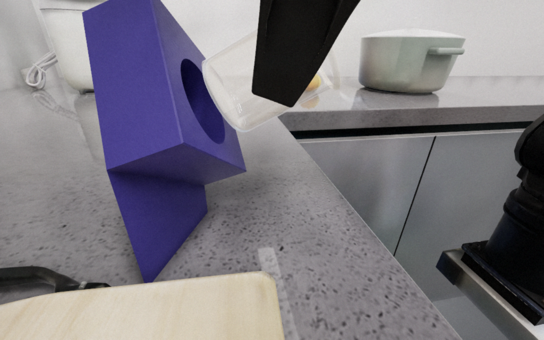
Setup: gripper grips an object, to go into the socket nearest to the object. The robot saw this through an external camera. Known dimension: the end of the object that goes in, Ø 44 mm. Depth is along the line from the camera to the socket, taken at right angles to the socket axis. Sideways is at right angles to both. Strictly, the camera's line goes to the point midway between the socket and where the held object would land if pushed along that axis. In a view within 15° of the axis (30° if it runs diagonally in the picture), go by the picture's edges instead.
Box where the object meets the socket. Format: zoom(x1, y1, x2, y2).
zoom(110, 20, 290, 200)
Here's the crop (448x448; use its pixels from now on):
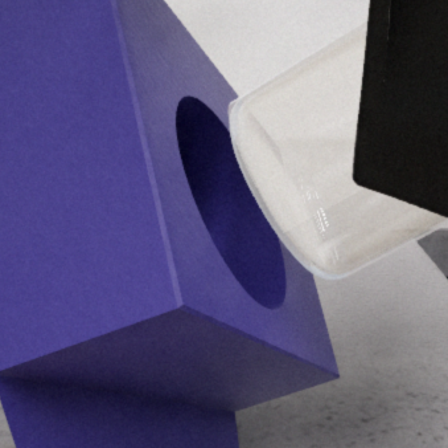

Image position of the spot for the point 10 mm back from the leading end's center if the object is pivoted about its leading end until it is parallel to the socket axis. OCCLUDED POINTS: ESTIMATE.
[318, 186]

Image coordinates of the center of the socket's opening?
[238, 207]

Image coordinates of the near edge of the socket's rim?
[202, 219]

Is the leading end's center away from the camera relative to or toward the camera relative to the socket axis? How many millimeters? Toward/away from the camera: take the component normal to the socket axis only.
10 mm away

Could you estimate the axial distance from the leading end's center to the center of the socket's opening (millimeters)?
6

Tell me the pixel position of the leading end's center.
[278, 201]

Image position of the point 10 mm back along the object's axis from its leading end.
[316, 180]

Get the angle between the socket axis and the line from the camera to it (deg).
73

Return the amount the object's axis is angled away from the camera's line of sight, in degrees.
77
